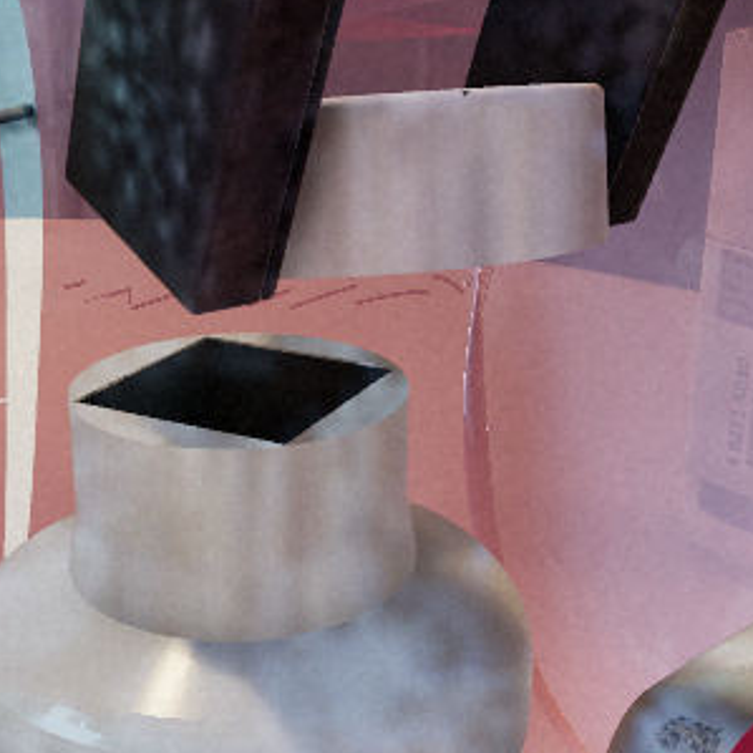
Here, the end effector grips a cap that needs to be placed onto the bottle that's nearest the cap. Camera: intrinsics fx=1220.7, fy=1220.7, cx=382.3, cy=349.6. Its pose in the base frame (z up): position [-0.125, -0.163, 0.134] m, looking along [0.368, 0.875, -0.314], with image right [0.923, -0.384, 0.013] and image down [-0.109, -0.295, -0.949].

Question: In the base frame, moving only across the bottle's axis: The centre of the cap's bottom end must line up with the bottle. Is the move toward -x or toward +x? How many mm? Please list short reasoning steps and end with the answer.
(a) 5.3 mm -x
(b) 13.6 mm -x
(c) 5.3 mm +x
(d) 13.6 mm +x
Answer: Move to the right ≈ -13.4 mm, along [0.94, -0.33, 0.00]
Move away from the viewer ≈ -2.9 mm, along [0.33, 0.94, 0.00]
x: -13.4 × 0.94 + -2.9 × 0.33 = -13.6 mm
Answer: b

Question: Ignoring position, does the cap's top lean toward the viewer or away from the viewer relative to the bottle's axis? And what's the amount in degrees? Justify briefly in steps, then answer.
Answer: Leading end at (390, 248)
10 mm back along its center line: (382, 135)
If it were straight, that would be at (391, 136)
The difference has a component of 2.5 px away from the viewer
At about 1.81 px/mm, that's 2.5 / 1.81 = 1.4 mm
Its top leans asin(1.4 / 10) = 8° that way, so its leading end points toward the viewer
Answer: away, 8°

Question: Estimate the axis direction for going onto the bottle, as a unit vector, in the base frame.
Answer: [0.00, 0.00, -1.00]

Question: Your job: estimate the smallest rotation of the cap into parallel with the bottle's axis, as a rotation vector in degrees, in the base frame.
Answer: [9, 1, 0]

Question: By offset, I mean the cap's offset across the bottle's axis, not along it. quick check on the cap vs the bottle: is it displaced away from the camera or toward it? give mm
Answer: away from the camera, 2.9 mm

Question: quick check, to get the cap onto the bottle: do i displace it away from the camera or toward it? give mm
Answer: toward the camera, 2.9 mm

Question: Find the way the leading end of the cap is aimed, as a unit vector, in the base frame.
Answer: [0.02, -0.15, -0.99]

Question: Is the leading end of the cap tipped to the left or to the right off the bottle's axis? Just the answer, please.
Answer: right

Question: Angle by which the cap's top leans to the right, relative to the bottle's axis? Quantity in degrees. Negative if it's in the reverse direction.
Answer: -4

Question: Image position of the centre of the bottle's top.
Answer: (241, 383)

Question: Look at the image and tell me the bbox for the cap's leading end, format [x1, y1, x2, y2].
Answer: [172, 225, 608, 278]

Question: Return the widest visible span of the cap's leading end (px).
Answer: 437 px

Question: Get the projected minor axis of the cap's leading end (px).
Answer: 46 px

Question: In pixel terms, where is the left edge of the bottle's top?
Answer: (68, 384)

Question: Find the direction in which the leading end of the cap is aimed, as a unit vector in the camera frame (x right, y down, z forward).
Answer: [0.07, 0.98, 0.18]

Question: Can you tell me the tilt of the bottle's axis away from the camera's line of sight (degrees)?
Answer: 70°

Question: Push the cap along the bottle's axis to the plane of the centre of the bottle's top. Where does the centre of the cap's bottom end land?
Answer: (388, 372)
